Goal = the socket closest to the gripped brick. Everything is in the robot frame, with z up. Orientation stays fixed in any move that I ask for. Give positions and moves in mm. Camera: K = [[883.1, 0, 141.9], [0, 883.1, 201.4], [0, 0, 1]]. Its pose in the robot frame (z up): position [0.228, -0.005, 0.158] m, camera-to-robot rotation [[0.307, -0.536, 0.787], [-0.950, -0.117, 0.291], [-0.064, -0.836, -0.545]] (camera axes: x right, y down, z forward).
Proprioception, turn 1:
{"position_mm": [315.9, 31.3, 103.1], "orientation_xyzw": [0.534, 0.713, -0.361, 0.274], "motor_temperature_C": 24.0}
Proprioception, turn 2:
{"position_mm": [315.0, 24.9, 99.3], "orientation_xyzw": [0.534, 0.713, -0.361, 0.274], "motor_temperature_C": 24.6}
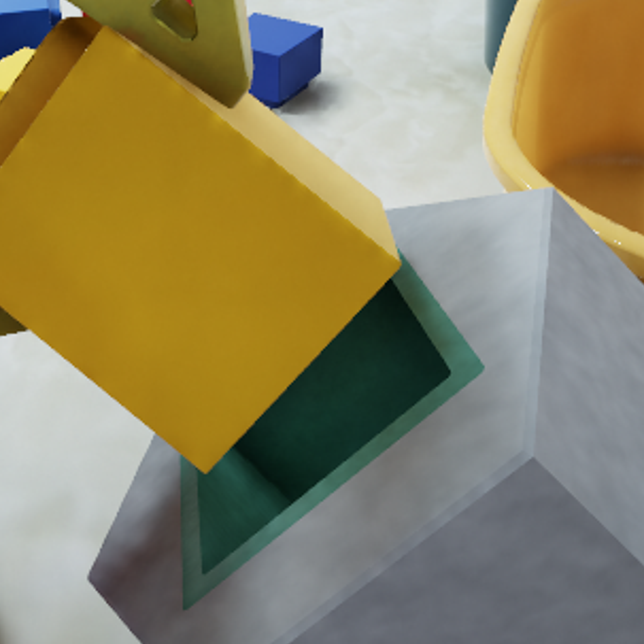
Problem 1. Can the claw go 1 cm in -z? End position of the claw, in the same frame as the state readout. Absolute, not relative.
[315.0, 24.9, 89.3]

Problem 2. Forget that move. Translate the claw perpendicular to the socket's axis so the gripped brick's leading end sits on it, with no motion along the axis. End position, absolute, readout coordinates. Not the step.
[312.8, 29.8, 94.5]
